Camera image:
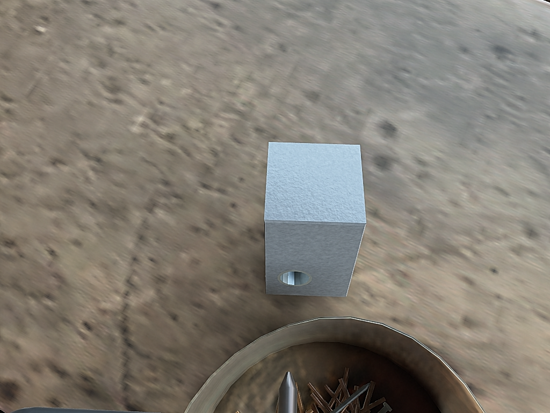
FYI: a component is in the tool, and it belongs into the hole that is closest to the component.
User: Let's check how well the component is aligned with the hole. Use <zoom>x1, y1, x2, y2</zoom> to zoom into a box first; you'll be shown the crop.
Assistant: <zoom>150, 173, 390, 413</zoom>
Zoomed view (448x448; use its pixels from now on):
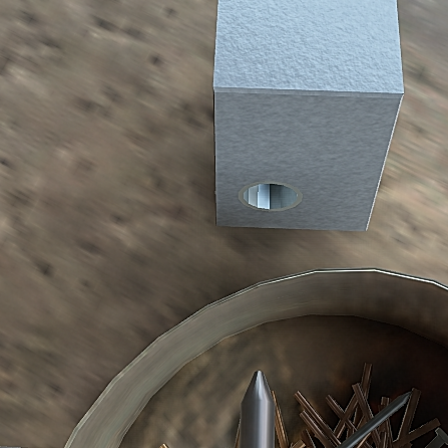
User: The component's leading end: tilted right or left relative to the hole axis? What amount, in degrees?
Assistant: right, 1 degree
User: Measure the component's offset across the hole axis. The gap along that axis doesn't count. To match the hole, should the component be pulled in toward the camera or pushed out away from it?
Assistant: Pushed out
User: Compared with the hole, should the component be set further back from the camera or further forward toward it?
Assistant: Further back
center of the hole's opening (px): (270, 196)
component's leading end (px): (258, 372)
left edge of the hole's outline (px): (243, 195)
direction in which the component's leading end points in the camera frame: [0.05, -0.80, 0.60]
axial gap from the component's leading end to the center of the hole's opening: 40 mm
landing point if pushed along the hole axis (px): (263, 170)
